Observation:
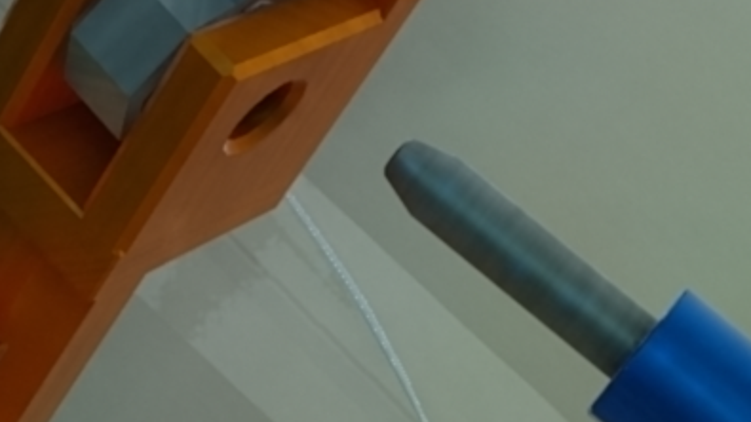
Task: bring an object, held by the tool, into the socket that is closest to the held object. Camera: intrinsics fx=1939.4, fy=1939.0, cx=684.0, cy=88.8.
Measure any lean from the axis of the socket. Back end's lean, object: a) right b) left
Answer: a

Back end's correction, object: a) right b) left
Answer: b

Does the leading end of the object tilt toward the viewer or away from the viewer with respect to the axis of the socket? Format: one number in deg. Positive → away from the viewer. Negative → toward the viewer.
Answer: -4

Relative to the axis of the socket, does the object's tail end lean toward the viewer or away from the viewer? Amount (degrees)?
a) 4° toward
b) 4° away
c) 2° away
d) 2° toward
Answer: b

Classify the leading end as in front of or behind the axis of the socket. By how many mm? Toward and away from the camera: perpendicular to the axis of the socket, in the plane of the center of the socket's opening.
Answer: 6.5 mm behind

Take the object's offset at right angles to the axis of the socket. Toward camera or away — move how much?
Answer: 6.5 mm toward the camera.

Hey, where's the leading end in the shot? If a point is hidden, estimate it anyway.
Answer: (396, 154)

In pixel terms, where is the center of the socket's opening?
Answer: (265, 115)

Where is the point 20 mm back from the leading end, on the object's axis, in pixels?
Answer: (591, 315)

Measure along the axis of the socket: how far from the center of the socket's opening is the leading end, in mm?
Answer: 7.7 mm

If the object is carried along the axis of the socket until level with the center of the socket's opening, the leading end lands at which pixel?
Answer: (330, 86)
